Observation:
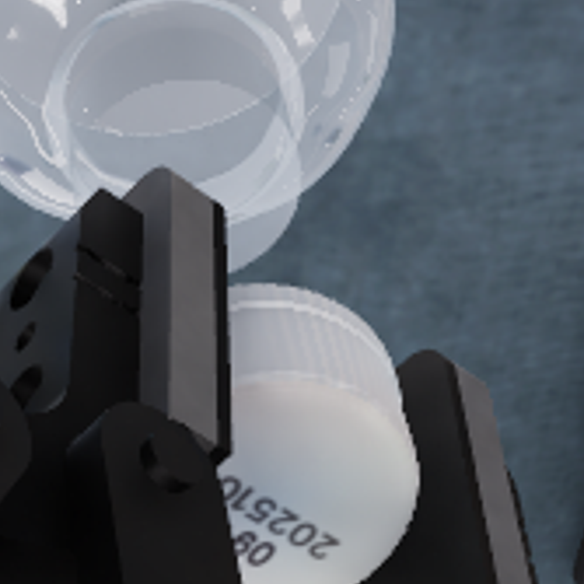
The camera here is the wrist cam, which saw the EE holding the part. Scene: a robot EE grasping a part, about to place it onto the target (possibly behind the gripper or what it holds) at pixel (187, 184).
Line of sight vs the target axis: 29.6 degrees
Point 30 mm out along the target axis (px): [214, 339]
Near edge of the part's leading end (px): [224, 285]
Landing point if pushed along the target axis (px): [219, 264]
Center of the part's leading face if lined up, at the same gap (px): [212, 328]
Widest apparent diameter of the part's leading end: 306 px
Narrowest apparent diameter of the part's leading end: 246 px
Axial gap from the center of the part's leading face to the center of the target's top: 28.2 mm
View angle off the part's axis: 36.4 degrees
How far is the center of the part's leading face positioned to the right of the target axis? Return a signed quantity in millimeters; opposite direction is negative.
1.9
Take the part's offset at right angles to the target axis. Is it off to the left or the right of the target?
right
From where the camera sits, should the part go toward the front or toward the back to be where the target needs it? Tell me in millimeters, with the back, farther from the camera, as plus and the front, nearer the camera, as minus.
-10.8 mm
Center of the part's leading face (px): [246, 414]
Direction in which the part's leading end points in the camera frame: [-0.15, -0.58, 0.80]
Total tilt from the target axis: 1.8 degrees
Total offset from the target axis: 11.0 mm
